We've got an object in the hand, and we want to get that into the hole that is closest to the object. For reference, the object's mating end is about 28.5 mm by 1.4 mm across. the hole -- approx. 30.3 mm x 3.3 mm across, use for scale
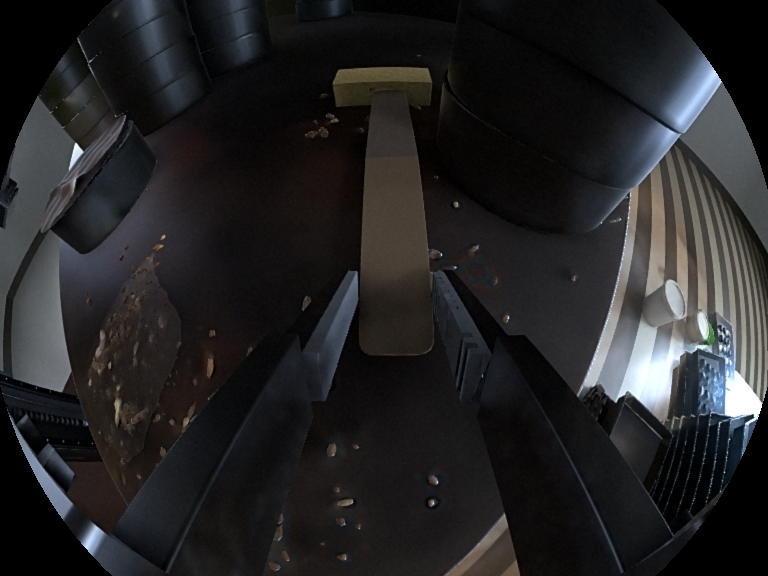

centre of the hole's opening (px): (385, 89)
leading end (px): (389, 90)
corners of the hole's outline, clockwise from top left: (368, 87), (402, 87), (402, 90), (368, 90)
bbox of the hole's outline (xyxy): [368, 87, 402, 90]
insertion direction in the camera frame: [0.02, -0.92, 0.40]
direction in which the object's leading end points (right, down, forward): [0.00, -0.88, 0.48]
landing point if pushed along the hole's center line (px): (389, 89)
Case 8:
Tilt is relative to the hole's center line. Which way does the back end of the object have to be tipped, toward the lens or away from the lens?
Away from the lens
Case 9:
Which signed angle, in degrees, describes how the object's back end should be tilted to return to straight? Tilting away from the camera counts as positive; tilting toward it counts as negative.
+4.9°
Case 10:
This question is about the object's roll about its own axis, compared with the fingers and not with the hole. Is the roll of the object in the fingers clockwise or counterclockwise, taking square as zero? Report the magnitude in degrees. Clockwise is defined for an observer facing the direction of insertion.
counterclockwise, 1.9 degrees
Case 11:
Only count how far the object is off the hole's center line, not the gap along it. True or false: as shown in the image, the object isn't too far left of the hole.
True
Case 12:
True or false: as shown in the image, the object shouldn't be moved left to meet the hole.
False
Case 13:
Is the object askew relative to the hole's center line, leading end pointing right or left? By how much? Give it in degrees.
left, 0.9 degrees
